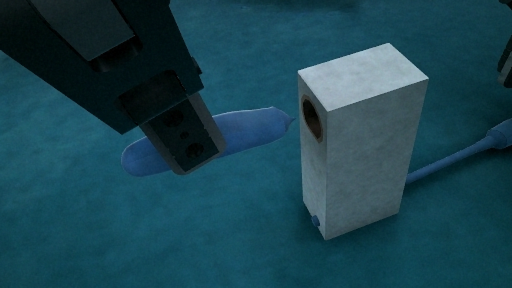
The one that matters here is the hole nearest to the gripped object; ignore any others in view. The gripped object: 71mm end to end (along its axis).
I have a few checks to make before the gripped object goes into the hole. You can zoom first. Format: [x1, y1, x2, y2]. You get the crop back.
[220, 30, 390, 200]
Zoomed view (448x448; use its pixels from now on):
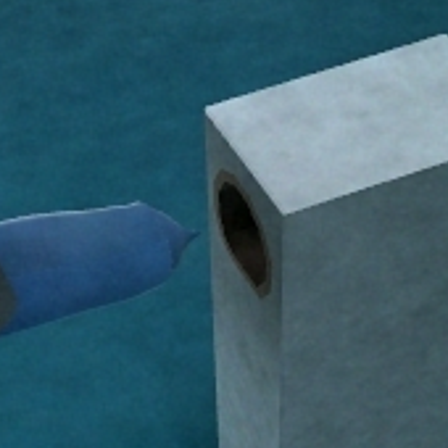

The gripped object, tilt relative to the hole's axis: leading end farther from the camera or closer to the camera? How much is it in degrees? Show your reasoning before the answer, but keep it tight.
If it were straight, the gripped object would be seen about 74° from end-on
It's seen about 69° from end-on
Its tail end leans 74 - 69 = 5° closer to the camera, so its leading end points farther from the camera
Answer: 5° farther

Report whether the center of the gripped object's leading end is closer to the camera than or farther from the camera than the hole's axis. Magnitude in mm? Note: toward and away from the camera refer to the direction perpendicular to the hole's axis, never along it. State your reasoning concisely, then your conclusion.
Leading end at [201, 232], hole at [241, 235]
Gap along the axis ≈ 7.2 mm
Pushed straight in, it lands at [243, 218]
Its miss has a component of 7.2 px closer to the camera
Scale that way ≈ 1.94 px/mm
Offset = 7.2 / 1.94 = 3.7 mm
Answer: 3.7 mm closer

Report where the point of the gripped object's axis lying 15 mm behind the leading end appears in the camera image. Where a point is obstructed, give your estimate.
[112, 253]

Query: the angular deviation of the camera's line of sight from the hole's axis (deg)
72

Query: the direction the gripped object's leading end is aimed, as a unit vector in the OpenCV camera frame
[0.94, -0.23, 0.25]
